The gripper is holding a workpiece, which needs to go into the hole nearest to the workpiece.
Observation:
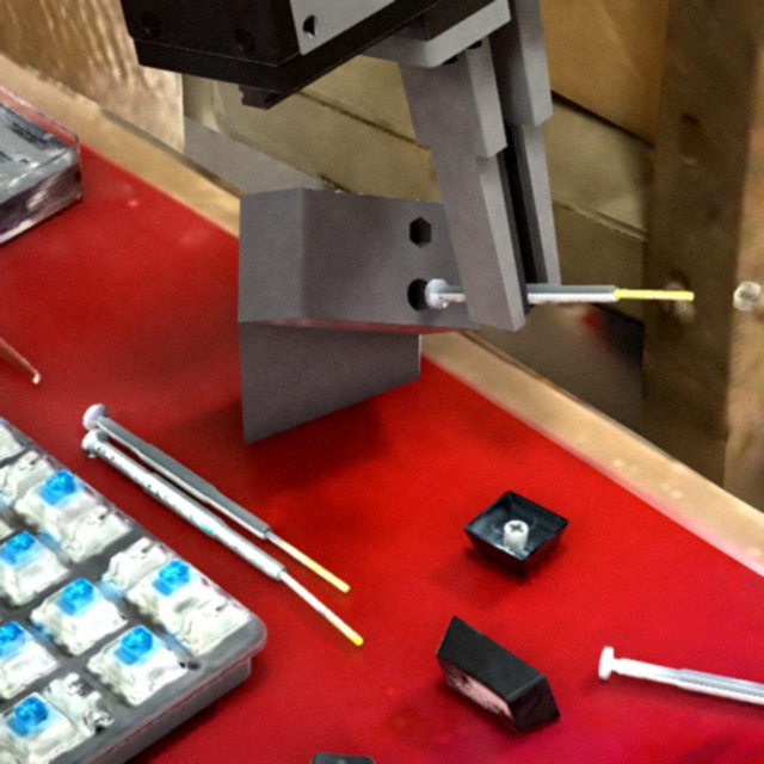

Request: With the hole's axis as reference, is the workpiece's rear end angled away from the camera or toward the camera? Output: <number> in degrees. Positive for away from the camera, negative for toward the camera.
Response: 4
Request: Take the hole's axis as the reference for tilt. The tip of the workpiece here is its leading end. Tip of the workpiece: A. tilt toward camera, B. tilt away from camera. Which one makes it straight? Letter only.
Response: B
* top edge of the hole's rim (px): [418, 278]
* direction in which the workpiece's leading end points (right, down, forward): [-0.68, -0.02, 0.73]
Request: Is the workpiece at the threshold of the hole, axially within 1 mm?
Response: yes
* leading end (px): [434, 294]
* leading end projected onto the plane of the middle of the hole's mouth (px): [433, 294]
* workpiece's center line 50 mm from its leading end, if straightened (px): [577, 282]
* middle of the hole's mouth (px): [419, 294]
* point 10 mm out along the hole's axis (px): [447, 292]
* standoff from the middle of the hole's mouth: 0 mm
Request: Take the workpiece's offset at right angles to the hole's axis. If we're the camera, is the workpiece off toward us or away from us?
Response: away from us
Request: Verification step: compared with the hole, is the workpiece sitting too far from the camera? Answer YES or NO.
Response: YES
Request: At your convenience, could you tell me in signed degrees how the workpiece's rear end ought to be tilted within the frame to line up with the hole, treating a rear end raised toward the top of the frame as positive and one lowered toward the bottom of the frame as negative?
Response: +4°
